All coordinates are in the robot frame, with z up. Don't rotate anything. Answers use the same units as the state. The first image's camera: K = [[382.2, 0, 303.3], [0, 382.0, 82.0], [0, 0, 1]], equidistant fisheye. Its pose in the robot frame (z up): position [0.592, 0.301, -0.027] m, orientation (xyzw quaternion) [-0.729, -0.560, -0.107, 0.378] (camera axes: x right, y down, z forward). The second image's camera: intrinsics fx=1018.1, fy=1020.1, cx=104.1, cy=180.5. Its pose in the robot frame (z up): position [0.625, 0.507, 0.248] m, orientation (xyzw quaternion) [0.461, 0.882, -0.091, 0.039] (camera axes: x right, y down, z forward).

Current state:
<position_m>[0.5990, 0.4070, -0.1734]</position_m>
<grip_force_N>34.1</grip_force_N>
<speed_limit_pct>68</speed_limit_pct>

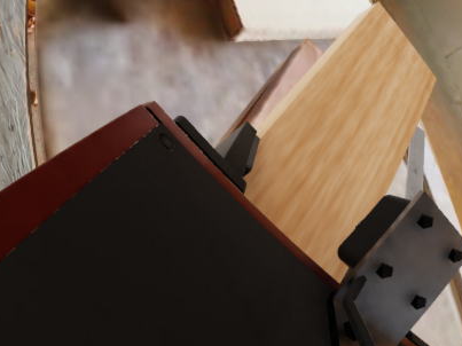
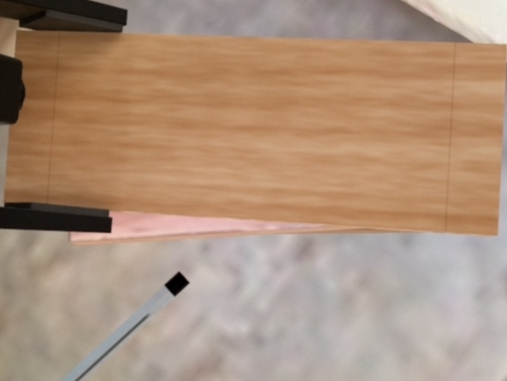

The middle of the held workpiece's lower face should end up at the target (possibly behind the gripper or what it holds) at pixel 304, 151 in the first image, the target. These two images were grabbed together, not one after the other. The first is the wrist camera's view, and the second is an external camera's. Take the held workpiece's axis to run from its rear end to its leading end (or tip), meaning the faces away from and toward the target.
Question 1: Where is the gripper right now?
[0.5990, 0.4070, -0.1734]
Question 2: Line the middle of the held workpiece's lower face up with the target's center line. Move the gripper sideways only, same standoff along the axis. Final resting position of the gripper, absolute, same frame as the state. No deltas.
[0.5990, 0.4080, -0.1734]
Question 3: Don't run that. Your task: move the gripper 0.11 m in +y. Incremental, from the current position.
[0.0000, 0.1100, 0.0000]
